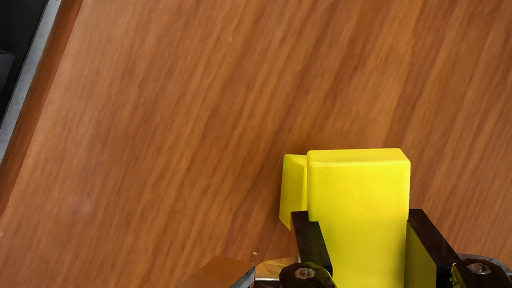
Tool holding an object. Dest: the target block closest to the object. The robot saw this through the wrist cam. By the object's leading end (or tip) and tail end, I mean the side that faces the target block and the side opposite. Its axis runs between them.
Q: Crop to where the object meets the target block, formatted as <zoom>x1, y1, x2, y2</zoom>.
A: <zoom>170, 38, 420, 288</zoom>
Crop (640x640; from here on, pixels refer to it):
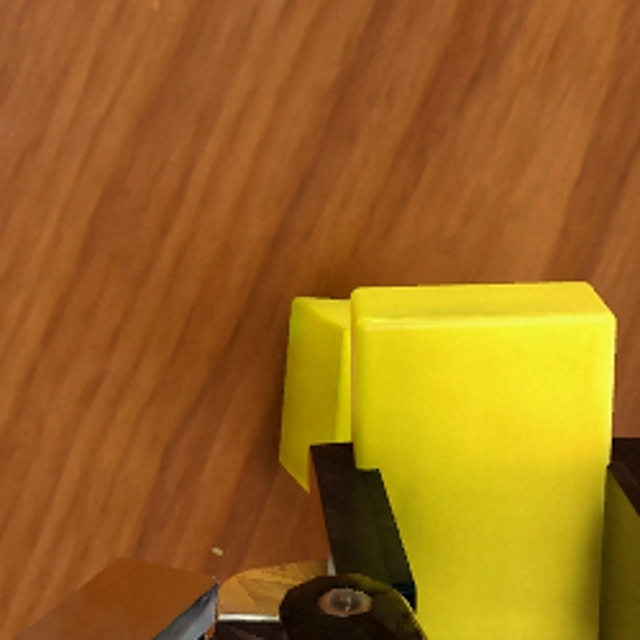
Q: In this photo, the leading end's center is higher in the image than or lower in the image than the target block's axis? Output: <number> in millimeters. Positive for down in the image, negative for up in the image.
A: +1.8
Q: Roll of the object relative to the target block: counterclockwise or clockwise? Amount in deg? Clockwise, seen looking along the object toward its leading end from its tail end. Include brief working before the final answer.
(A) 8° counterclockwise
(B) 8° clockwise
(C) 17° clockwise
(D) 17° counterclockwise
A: Across its leading end, its midline runs from (350, 520) to (581, 513)
Matched to the target block, that would run from (351, 505) to (579, 527)
So it's rolled about 8° counterclockwise
=> A
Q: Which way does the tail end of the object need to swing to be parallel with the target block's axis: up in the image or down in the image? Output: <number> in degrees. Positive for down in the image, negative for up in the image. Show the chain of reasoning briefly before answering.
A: Leading end at (465, 516)
10 mm back along its center line: (480, 551)
If it were straight, that would be at (498, 543)
The difference has a component of 8.1 px down in the image
At about 8.17 px/mm, that's 8.1 / 8.17 = 1.0 mm
Its tail end leans asin(1.0 / 10) = 6° that way, so its leading end points up in the image
=> -6
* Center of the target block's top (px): (427, 428)
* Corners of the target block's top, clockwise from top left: (345, 326), (527, 336), (504, 525), (325, 520)
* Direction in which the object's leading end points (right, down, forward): [-0.01, -0.24, 0.97]
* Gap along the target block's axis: 35.7 mm
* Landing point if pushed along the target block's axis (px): (374, 442)
